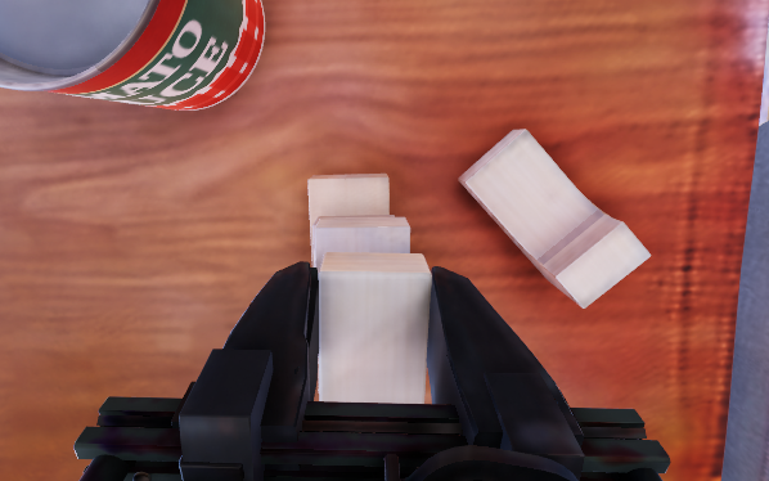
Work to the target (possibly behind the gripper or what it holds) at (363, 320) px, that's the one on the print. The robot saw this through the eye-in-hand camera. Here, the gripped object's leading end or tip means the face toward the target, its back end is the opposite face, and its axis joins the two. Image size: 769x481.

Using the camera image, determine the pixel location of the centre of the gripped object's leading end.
(371, 343)
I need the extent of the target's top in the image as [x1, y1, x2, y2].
[313, 225, 411, 408]
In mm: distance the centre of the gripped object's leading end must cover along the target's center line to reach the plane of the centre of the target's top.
2 mm
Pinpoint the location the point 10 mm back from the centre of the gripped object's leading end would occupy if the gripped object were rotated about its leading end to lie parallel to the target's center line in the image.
(372, 362)
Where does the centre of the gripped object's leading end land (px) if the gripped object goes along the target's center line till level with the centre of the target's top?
(371, 340)
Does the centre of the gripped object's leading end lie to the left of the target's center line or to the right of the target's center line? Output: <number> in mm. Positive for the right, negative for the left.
+2
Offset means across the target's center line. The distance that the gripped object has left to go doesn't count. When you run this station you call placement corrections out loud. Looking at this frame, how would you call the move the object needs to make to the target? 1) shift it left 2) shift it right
1
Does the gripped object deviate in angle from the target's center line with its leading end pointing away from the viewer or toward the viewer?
Toward
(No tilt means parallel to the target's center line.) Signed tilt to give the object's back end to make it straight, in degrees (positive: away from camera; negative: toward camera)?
-4°
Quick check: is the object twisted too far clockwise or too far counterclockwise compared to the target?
clockwise
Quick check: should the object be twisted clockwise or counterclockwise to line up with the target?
counterclockwise
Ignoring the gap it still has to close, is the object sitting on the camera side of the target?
No
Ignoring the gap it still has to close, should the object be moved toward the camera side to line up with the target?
Yes
